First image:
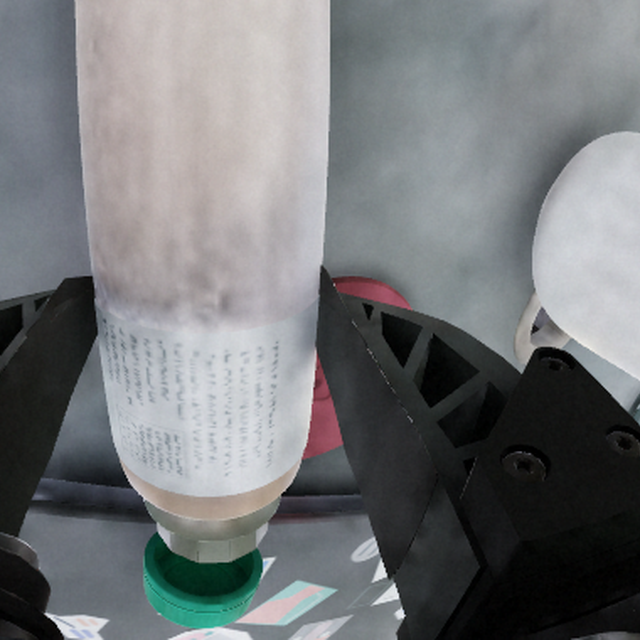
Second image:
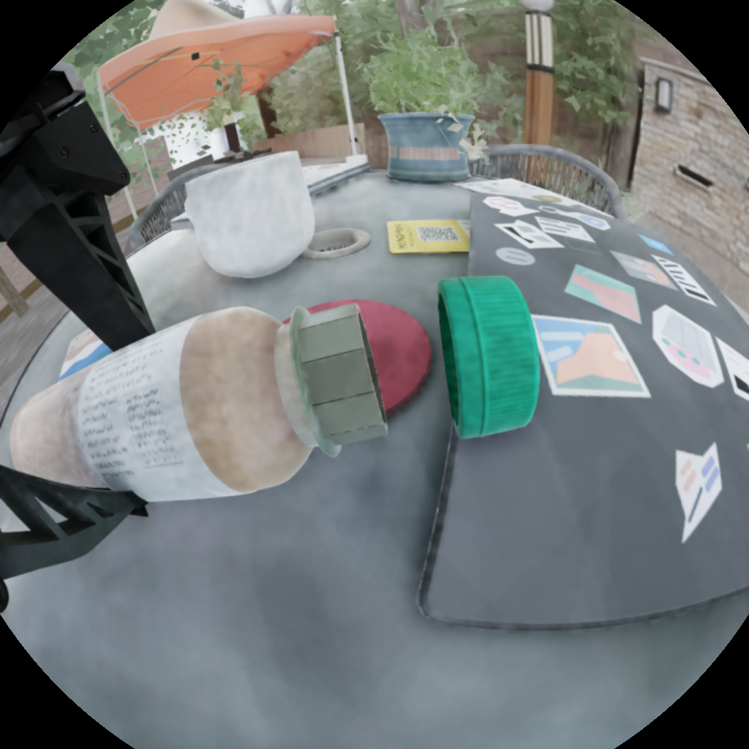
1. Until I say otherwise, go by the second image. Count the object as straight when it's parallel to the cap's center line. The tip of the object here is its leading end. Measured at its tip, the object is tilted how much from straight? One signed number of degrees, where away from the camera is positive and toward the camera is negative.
+7°
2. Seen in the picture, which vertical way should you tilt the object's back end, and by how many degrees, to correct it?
Up, 6°
